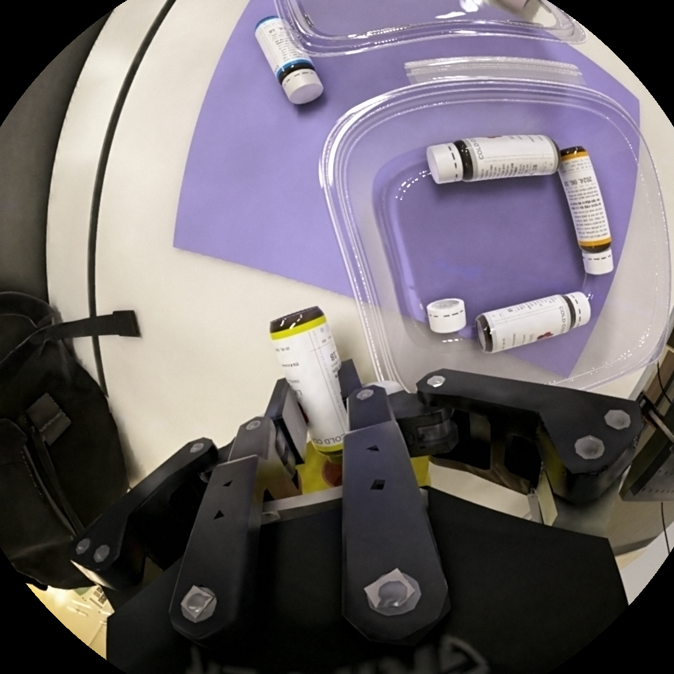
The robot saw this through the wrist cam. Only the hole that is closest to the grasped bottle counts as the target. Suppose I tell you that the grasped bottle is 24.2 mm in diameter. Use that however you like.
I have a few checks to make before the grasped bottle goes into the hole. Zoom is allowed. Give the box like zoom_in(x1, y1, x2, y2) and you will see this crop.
zoom_in(200, 320, 510, 630)
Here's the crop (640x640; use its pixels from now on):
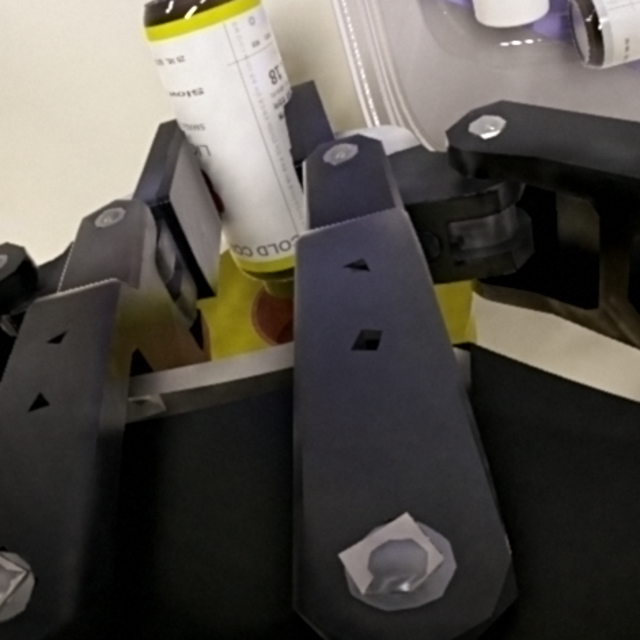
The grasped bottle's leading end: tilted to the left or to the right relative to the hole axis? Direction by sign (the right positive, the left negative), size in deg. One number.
+1
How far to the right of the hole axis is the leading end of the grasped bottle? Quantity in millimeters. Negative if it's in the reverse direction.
-2
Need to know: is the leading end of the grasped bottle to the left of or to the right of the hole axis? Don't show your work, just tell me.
Left
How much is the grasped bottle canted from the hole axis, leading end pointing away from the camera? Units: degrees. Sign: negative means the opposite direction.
-8
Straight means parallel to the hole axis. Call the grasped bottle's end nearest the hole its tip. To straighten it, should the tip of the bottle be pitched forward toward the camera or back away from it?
The tip should be pitched back away from the camera.
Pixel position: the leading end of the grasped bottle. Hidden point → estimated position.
(297, 276)
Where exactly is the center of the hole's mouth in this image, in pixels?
(314, 301)
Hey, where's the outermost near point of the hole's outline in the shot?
(330, 343)
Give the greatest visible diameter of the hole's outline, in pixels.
122
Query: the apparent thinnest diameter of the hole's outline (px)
83
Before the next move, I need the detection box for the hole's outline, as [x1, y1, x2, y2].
[256, 260, 375, 347]
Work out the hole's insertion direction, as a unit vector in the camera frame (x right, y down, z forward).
[0.26, 0.91, 0.31]
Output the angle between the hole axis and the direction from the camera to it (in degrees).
45
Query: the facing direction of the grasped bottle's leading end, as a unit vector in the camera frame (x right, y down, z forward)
[0.30, 0.94, 0.18]
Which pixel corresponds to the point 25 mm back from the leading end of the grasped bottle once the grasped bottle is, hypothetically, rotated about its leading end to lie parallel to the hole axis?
(267, 193)
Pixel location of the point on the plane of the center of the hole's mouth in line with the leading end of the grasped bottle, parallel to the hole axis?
(308, 304)
